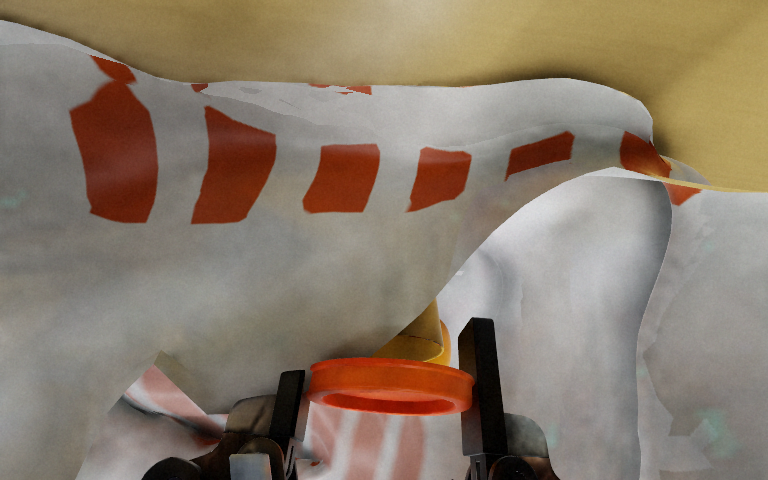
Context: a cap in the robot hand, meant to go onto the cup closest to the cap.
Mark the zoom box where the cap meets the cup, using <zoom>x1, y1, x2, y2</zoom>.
<zoom>270, 180, 540, 450</zoom>
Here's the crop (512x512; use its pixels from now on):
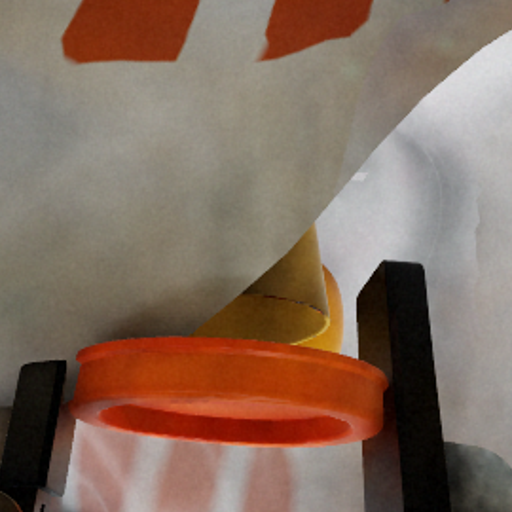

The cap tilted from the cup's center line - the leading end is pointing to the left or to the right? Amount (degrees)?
right, 3.7 degrees

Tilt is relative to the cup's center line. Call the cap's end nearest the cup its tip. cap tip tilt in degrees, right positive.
3.7

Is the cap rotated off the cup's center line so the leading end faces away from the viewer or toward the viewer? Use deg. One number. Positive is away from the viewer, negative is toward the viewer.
0.1

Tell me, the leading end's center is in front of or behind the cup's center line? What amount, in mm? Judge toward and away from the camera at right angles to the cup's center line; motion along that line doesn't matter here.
in front, 17.7 mm

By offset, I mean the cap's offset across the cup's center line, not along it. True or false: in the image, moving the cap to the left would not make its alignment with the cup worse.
True

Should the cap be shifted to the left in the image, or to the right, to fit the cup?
It should be shifted to the left.
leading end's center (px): (226, 375)
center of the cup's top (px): (213, 328)
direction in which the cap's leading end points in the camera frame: [0.04, -0.85, 0.53]
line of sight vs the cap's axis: 78.6 degrees

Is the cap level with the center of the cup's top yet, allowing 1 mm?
no
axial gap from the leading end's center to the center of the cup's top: 12.3 mm
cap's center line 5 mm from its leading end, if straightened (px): (228, 407)
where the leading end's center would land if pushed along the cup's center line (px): (224, 301)
